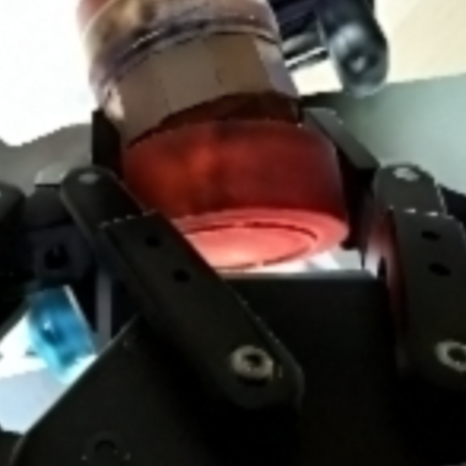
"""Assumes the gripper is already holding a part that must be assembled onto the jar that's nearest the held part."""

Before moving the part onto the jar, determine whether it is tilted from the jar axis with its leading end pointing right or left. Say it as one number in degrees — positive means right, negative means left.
11.8
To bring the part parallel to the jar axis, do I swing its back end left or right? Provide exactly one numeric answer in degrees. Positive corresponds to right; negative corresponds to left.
11.8
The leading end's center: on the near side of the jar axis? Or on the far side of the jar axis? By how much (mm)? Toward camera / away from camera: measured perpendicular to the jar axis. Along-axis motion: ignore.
Far side, 1.2 mm
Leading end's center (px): (221, 168)
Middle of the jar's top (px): (212, 142)
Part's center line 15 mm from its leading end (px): (228, 227)
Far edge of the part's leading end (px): (233, 203)
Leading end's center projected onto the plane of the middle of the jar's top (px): (212, 144)
